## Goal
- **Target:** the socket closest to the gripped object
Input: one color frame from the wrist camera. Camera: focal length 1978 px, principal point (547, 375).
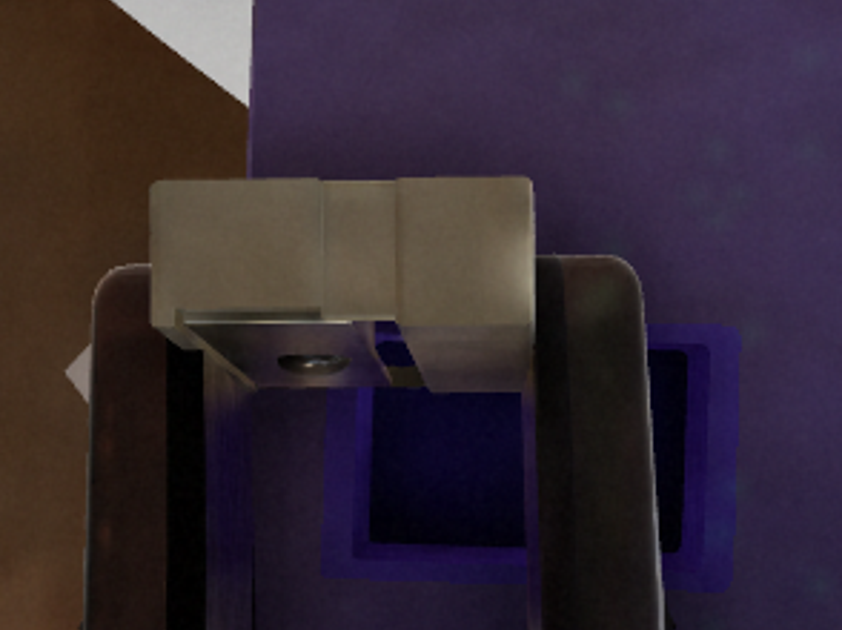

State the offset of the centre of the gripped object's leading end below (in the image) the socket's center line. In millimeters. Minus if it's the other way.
-9.7

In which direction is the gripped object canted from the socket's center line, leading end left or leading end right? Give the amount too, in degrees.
Right, 1.2 deg

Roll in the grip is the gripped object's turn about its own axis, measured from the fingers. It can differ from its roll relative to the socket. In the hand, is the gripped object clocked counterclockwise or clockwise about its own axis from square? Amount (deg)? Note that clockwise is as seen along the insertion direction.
Clockwise, 1.1 deg

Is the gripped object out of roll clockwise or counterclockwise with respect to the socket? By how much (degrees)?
Counterclockwise, 2.4 deg

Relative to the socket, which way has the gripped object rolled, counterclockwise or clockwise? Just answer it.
Counterclockwise
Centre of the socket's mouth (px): (531, 452)
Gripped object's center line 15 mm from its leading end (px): (365, 299)
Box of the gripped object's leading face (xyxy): [236, 225, 536, 394]
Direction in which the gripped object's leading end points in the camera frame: [0.00, 0.01, 1.00]

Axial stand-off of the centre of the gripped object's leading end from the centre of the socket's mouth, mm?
Unclear from nearly end-on: roughly 0 to 15 mm. A side view would help.
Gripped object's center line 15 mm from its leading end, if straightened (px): (370, 298)
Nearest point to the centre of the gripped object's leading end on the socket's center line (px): (533, 456)
